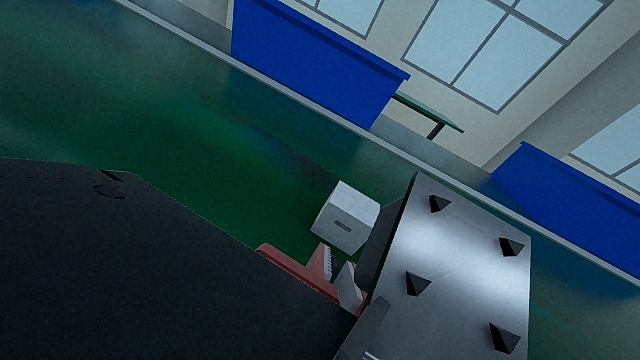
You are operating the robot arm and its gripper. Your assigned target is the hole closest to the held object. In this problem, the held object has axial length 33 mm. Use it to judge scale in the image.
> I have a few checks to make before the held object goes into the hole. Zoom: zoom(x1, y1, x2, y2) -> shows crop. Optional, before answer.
zoom(270, 180, 370, 280)
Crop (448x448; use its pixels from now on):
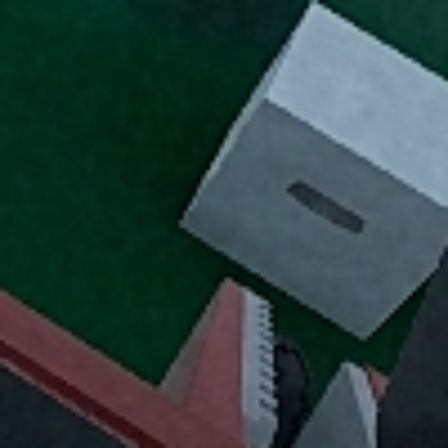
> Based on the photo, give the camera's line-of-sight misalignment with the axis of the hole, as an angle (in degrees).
43°
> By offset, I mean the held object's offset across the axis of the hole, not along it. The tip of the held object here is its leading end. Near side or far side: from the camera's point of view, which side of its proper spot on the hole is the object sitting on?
Near side
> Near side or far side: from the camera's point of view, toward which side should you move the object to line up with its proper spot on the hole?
Far side
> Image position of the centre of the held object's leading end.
[286, 335]
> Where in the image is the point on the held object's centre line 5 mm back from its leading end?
[273, 365]
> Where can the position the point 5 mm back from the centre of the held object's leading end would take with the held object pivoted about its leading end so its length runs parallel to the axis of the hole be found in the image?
[277, 362]
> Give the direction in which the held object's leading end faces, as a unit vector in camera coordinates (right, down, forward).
[0.44, -0.66, 0.61]
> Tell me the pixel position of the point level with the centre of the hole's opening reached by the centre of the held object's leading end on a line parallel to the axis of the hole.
[333, 197]
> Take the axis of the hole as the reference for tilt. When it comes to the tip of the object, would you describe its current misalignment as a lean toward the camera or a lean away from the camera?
Toward
